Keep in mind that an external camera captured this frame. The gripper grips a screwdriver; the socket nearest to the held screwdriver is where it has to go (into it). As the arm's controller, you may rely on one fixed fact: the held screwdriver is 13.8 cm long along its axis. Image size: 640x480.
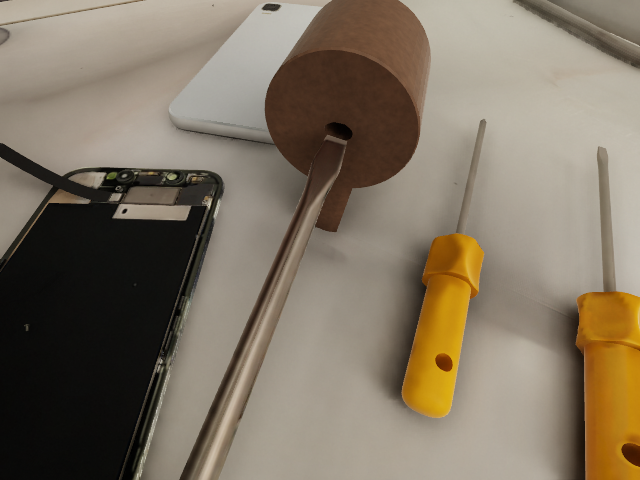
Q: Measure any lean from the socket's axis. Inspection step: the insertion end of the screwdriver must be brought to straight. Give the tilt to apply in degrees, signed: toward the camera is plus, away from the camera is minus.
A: -3°

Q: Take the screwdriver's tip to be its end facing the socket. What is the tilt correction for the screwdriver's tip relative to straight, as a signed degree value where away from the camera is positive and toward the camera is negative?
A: +3°

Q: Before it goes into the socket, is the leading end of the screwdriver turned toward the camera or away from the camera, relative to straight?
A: toward
